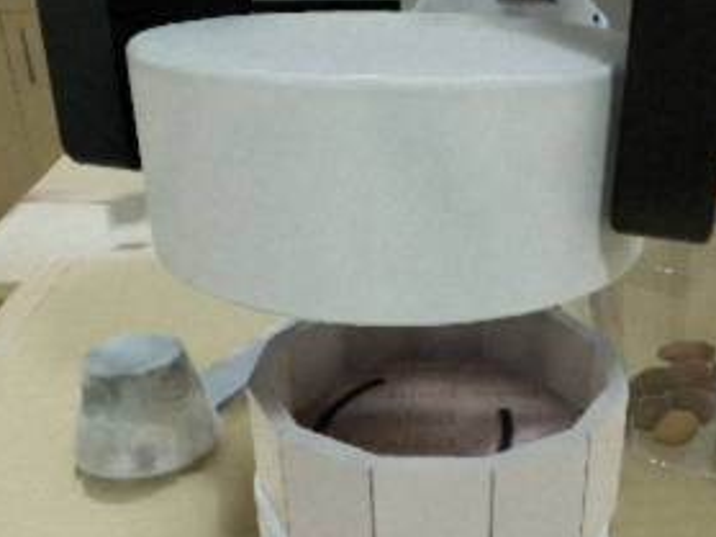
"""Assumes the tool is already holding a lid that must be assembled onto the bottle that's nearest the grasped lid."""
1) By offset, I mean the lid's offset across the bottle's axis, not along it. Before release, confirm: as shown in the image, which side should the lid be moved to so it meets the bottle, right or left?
Right
